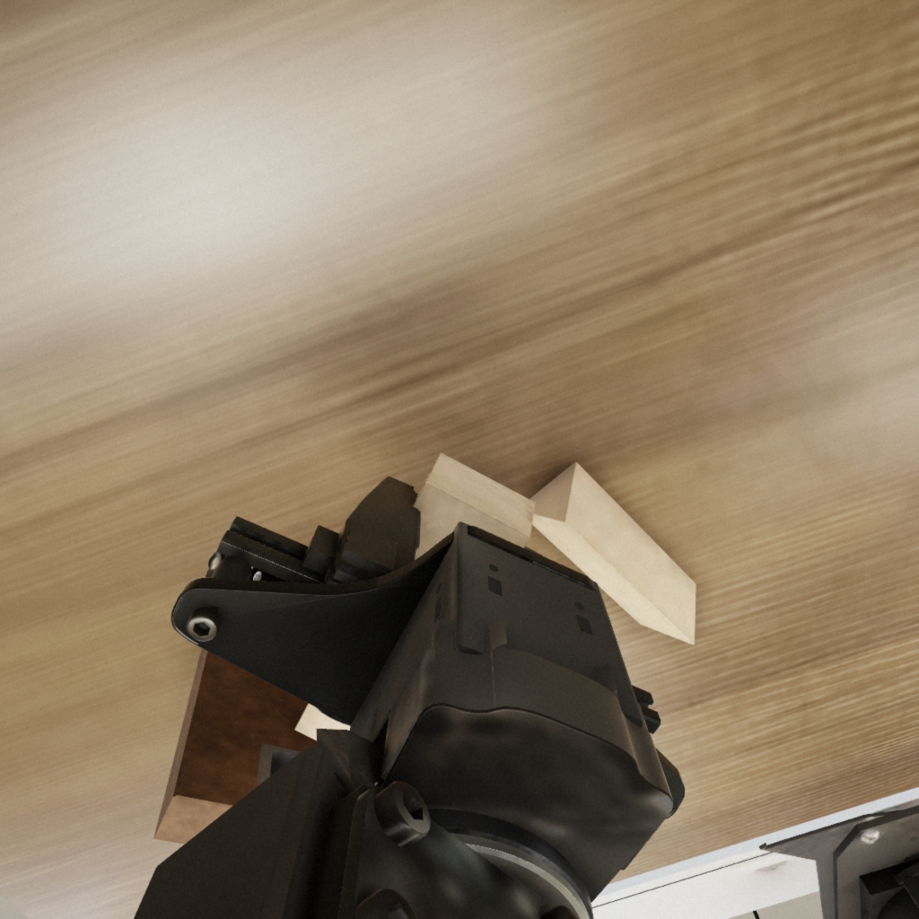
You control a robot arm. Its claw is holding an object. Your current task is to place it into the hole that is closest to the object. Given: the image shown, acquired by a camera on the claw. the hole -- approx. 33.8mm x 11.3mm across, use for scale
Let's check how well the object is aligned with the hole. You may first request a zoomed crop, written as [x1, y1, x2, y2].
[170, 360, 610, 800]
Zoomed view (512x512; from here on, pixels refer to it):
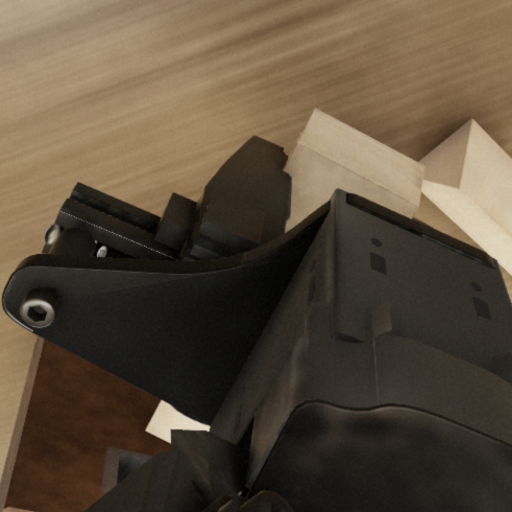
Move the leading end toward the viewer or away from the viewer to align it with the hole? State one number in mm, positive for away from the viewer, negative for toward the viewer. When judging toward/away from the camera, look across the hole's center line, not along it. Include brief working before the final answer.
Leading end at [197, 452], hole at [180, 484]
Gap along the axis ≈ 15.1 mm
Pushed straight in, it lands at [175, 491]
Its miss has a component of 9.2 px toward the viewer
Scale that way ≈ 3.18 px/mm
Offset = 9.2 / 3.18 = 2.9 mm
=> 2.9
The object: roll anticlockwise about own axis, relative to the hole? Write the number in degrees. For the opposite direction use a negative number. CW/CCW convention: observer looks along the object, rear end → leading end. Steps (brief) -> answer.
Across its leading end, its midline runs from [146, 427] to [248, 478]
Matched to the hole, that would run from [143, 440] to [249, 465]
So it's rolled about 18° clockwise
=> -18
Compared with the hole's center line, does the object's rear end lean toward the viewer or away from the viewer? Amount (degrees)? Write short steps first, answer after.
Leading end at [197, 452]
50 mm back along its center line: [283, 300]
If it were straight, that would be at [281, 308]
The difference has a component of 7.4 px away from the viewer
At about 2.59 px/mm, that's 7.4 / 2.59 = 2.9 mm
Its rear end leans asin(2.9 / 50) = 3° that way, so its leading end points toward the viewer
=> away, 3°
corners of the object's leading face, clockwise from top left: [149, 422], [250, 472], [246, 484], [144, 432]
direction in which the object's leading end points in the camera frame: [-0.45, 0.83, 0.33]
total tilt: 3°
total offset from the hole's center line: 2.9 mm
